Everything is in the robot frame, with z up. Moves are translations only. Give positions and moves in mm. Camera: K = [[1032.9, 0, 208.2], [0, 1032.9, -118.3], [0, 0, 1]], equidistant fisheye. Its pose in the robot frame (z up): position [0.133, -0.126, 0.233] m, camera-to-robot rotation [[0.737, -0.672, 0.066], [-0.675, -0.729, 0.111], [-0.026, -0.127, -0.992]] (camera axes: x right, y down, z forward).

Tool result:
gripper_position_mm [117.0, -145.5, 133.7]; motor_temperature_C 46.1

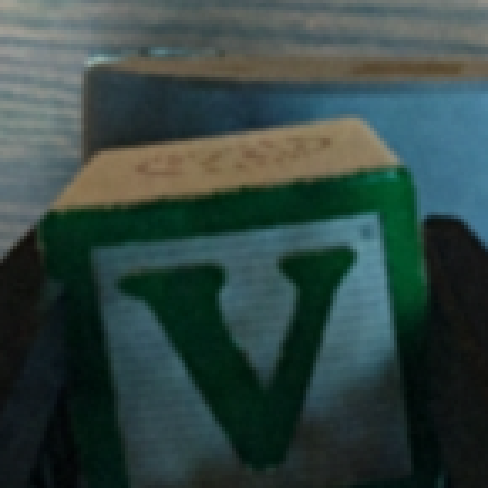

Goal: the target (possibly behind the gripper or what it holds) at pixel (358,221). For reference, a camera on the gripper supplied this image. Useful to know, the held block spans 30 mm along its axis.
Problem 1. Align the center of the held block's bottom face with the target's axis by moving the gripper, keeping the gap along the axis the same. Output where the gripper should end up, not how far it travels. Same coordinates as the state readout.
[128.4, -152.7, 133.7]
